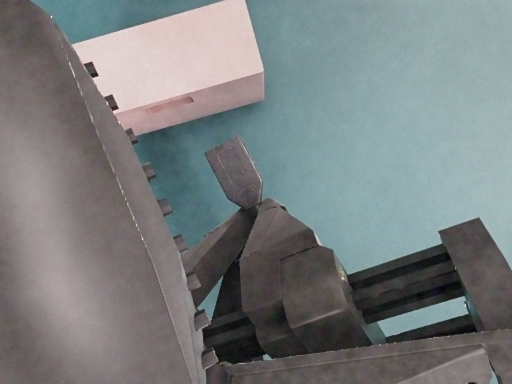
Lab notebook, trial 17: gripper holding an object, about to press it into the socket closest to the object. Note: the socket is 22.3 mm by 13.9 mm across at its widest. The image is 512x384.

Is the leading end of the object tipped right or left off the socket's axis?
left

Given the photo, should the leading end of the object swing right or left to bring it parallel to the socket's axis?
right

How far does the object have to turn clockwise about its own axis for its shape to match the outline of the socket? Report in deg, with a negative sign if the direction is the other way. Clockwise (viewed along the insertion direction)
-1

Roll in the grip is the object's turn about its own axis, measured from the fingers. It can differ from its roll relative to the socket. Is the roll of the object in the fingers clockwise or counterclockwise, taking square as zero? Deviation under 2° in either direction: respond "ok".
clockwise

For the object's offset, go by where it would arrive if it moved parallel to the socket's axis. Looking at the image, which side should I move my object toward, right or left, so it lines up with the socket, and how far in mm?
Left, 18.1 mm

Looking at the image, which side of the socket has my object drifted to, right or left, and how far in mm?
Right, 18.1 mm
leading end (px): x=222, y=143
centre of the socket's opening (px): x=168, y=105
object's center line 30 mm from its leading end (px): x=253, y=204
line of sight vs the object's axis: 85°
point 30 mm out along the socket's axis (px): x=186, y=171
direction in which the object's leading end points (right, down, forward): [-0.46, -0.89, -0.04]

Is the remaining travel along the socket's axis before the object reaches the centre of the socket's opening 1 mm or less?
no
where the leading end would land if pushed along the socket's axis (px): x=208, y=94
